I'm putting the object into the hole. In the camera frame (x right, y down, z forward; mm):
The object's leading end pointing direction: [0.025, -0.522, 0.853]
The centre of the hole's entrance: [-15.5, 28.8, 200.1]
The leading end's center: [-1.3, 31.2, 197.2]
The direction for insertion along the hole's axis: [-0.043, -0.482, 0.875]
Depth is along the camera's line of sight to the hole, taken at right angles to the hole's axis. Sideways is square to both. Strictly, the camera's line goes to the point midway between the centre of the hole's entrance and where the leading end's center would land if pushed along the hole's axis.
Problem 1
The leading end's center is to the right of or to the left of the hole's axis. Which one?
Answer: right
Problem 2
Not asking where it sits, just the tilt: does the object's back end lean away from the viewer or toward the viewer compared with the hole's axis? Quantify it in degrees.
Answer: 3 deg away
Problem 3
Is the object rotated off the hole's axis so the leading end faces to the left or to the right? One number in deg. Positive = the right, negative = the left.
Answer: 4
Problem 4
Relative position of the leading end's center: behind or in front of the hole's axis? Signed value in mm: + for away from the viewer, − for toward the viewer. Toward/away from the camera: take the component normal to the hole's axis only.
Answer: 1
